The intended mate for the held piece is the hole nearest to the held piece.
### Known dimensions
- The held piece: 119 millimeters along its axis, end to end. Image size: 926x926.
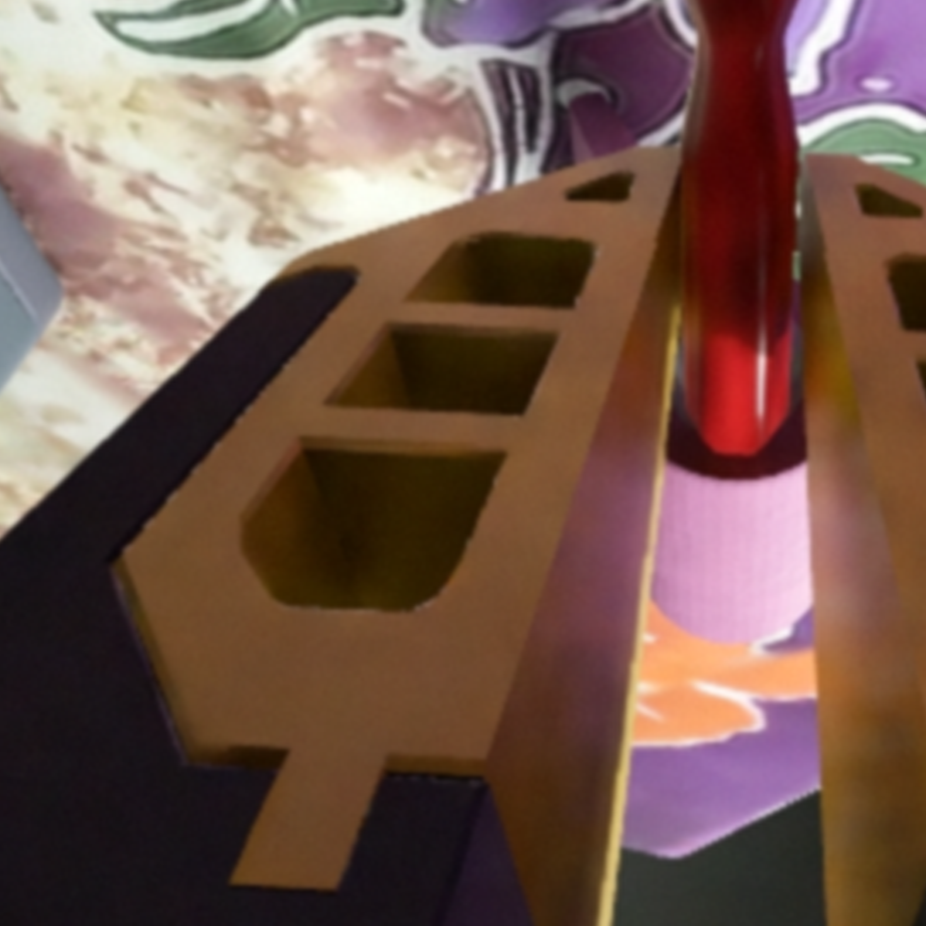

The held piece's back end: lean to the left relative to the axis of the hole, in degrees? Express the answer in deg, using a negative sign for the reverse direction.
0
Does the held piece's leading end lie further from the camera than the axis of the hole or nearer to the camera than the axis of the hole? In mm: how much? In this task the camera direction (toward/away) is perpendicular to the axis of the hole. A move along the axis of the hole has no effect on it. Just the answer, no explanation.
9.5 mm nearer
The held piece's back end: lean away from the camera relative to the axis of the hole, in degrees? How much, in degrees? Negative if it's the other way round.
12
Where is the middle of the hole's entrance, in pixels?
(736, 361)
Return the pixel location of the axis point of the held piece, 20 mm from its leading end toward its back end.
(737, 278)
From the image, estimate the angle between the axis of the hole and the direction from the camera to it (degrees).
33
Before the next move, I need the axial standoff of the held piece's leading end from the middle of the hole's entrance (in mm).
2.6
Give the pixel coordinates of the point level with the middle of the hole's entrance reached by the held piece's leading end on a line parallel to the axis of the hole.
(735, 441)
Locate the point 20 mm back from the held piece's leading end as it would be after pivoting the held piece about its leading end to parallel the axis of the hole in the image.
(738, 312)
